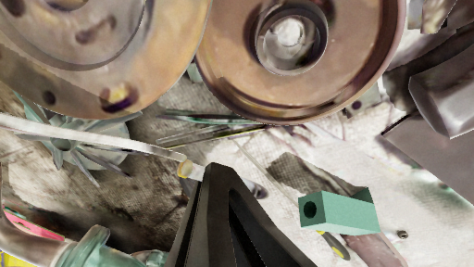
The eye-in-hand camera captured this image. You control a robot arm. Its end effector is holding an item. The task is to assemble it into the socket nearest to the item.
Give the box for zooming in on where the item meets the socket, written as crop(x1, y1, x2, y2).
crop(240, 150, 340, 250)
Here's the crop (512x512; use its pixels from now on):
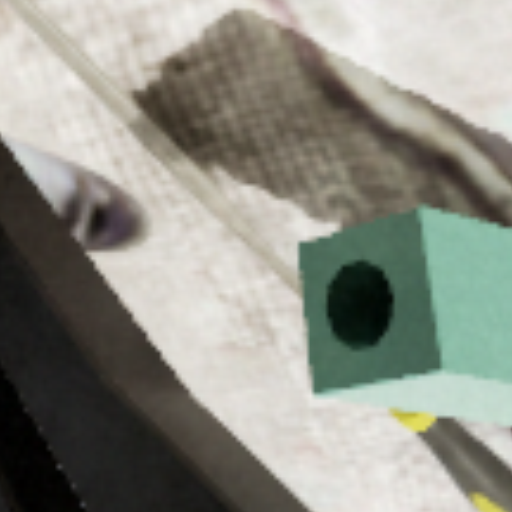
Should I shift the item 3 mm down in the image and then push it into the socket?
Not yet. Swing the item's rear end 3.3° down in the image and 5.5° farther from the camera, pivoting on its leading end. Then make that move, and push it straight in.
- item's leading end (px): (139, 228)
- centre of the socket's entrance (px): (358, 304)
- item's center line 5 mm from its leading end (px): (107, 218)
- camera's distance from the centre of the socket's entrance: 17.7 cm
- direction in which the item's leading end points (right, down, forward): [0.76, 0.34, 0.56]
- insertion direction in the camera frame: [0.82, 0.28, 0.49]
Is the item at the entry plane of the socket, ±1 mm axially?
no
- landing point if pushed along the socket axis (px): (361, 275)
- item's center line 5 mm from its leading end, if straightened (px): (103, 220)
